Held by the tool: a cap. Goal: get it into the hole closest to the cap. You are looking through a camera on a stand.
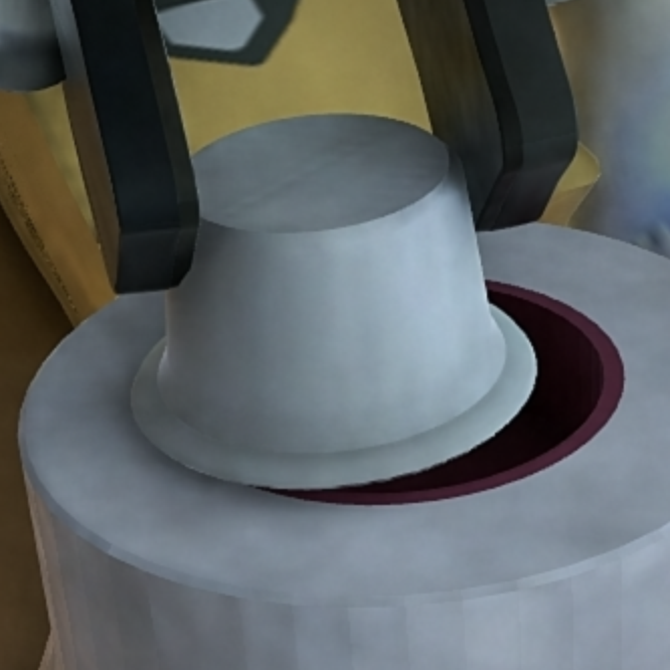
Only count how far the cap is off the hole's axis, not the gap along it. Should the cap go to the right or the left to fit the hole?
It should go to the right.
